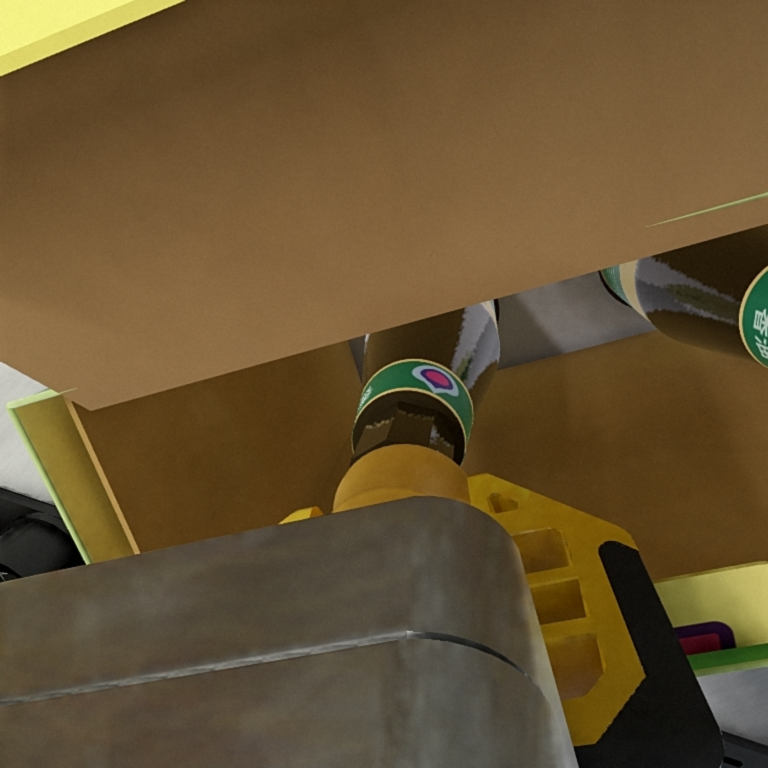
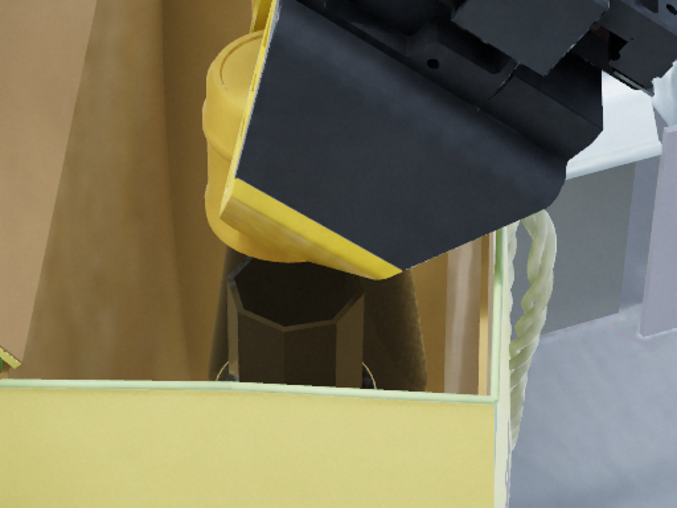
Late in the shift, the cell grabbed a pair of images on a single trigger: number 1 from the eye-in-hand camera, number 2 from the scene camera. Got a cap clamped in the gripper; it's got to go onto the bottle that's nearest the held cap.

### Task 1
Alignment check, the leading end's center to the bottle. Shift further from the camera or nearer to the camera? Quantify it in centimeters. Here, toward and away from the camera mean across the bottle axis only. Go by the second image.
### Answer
Nearer, 0.51 cm

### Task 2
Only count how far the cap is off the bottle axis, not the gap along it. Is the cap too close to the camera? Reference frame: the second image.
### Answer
No.

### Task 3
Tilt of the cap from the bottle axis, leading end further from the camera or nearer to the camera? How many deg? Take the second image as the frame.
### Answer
Nearer, 1°

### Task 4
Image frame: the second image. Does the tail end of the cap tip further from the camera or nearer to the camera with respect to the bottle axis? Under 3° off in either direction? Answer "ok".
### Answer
ok

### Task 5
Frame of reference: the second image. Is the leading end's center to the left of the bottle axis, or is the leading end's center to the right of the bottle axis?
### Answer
Left

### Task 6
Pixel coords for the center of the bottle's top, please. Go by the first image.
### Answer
(396, 490)

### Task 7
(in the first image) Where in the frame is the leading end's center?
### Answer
(407, 510)

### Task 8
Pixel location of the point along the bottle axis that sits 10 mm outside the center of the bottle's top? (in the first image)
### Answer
(391, 508)

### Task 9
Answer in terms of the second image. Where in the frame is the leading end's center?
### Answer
(289, 208)

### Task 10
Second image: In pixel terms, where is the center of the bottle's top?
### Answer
(295, 284)

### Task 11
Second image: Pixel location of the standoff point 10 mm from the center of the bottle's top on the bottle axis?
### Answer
(295, 247)

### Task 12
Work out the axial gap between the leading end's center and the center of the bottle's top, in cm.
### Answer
1.61 cm

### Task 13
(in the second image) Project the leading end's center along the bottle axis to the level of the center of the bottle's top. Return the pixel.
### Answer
(290, 268)

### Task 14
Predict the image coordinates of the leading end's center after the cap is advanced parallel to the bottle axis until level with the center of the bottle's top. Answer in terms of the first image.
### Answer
(413, 481)

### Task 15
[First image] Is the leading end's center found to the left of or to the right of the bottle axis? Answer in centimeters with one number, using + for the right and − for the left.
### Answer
+0.37

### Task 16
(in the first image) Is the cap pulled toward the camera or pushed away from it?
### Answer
pulled
